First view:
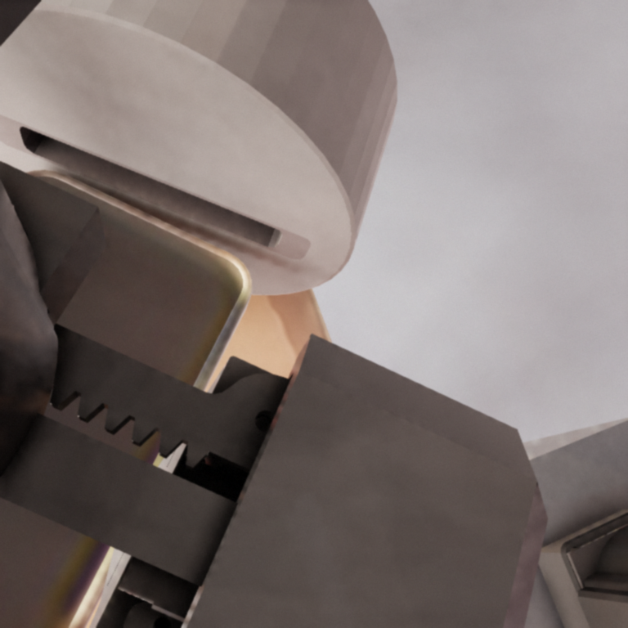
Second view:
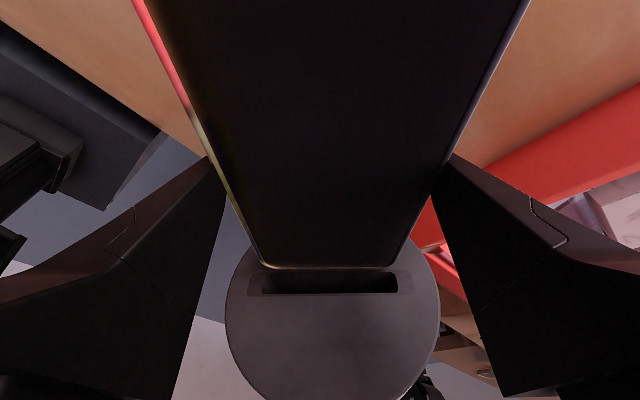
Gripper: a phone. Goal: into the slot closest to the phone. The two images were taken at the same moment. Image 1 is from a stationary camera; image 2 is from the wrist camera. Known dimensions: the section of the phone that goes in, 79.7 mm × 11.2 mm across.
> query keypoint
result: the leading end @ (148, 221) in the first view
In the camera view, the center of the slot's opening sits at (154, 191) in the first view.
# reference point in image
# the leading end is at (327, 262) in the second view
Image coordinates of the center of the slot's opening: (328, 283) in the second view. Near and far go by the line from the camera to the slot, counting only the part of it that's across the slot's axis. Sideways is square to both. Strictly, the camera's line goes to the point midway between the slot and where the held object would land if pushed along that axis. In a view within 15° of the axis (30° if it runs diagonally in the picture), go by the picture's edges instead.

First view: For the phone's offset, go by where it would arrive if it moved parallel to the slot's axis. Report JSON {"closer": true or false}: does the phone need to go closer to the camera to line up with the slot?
{"closer": true}

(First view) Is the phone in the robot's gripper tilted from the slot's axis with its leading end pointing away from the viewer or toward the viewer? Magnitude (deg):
5.3° away

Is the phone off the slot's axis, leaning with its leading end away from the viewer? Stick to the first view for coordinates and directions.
yes

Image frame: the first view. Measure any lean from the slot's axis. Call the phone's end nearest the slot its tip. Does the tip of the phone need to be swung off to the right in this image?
No.

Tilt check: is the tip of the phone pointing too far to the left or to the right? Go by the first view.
right
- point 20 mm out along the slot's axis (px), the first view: (127, 245)
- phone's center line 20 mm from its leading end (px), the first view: (116, 268)
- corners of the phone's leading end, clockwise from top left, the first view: (48, 163), (246, 258), (241, 274), (51, 184)
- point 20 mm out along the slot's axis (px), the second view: (324, 266)
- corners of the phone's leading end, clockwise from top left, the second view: (275, 254), (380, 254), (382, 270), (273, 270)
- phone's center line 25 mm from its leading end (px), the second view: (327, 243)
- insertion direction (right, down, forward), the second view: [0.11, 0.70, 0.71]
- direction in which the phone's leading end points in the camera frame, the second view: [0.02, 0.61, 0.79]
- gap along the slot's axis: 4.5 mm
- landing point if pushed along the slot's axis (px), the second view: (328, 265)
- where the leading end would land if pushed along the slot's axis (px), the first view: (153, 209)

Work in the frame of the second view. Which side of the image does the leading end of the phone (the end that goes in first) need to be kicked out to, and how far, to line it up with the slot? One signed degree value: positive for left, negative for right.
-4.1°

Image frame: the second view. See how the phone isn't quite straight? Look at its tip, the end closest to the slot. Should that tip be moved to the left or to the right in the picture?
Right

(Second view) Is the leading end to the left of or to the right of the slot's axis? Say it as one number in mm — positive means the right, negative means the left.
2.0
